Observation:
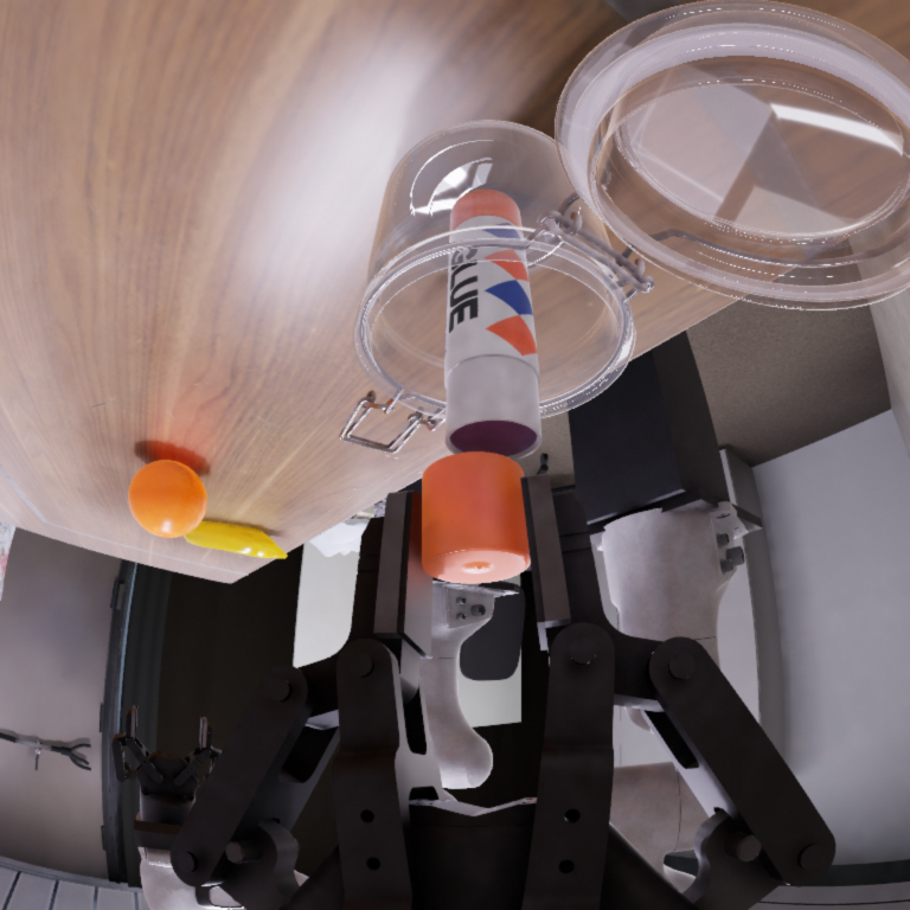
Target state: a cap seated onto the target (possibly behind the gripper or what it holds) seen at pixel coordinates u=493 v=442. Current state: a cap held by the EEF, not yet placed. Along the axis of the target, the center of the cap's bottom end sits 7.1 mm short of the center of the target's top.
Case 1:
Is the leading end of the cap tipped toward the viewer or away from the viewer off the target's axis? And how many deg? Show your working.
If it were straight, the cap would be seen about 67° from end-on
It's seen about 60° from end-on
Its back end leans 67 - 60 = 7° toward the viewer, so its leading end points away from the viewer
Answer: away, 7°

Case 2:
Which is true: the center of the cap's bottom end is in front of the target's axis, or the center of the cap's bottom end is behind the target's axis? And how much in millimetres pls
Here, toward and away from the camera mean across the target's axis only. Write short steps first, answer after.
Leading end at [472, 479], target at [493, 442]
Gap along the axis ≈ 7.1 mm
Pushed straight on, it lands at [472, 455]
Its miss has a component of 12.6 px away from the viewer
Scale that way ≈ 1.67 px/mm
Offset = 12.6 / 1.67 = 7.5 mm
Answer: behind, 7.5 mm

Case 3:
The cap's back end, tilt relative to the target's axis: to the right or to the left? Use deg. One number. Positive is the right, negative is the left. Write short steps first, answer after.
Leading end at [472, 479]
20 mm back along its center line: [476, 549]
If it were straight, that would be at [472, 553]
The difference has a component of 4.1 px to the right
At about 4.03 px/mm, that's 4.1 / 4.03 = 1.0 mm
Its back end leans asin(1.0 / 20) = 3° that way, so its leading end points to the left
Answer: 3
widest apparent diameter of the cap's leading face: 102 px
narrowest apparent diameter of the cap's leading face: 52 px
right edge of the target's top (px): [542, 442]
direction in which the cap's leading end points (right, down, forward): [-0.03, -0.83, 0.55]
